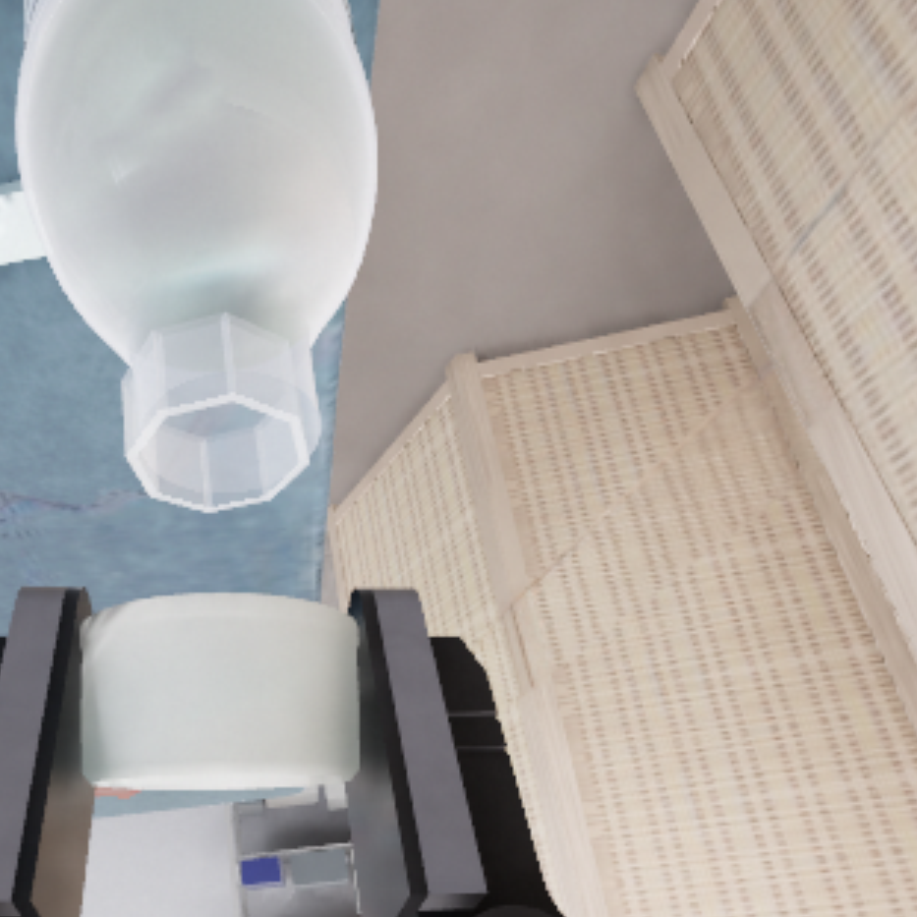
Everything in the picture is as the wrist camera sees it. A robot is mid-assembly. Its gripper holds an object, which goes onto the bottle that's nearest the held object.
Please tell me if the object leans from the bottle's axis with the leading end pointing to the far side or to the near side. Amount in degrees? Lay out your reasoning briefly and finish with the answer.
Leading end at (220, 635)
10 mm back along its center line: (221, 720)
If it were straight, that would be at (227, 717)
The difference has a component of 4.3 px to the far side
At about 2.69 px/mm, that's 4.3 / 2.69 = 1.6 mm
Its tail end leans asin(1.6 / 10) = 9° that way, so its leading end points to the near side
Answer: near side, 9°
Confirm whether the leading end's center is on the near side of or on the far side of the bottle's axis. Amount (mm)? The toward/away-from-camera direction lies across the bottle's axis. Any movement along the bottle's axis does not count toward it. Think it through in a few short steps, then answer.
Leading end at (220, 635), bottle at (220, 459)
Gap along the axis ≈ 31.2 mm
Pushed straight on, it lands at (200, 416)
Its miss has a component of 45.1 px to the near side
Scale that way ≈ 4.87 px/mm
Offset = 45.1 / 4.87 = 9.3 mm
Answer: near side, 9.3 mm
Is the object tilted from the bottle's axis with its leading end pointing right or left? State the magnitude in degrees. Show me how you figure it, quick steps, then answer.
Leading end at (220, 635)
10 mm back along its center line: (221, 720)
If it were straight, that would be at (227, 717)
The difference has a component of 7.2 px left
At about 8.91 px/mm, that's 7.2 / 8.91 = 0.8 mm
Its tail end leans asin(0.8 / 10) = 5° that way, so its leading end points right
Answer: right, 5°
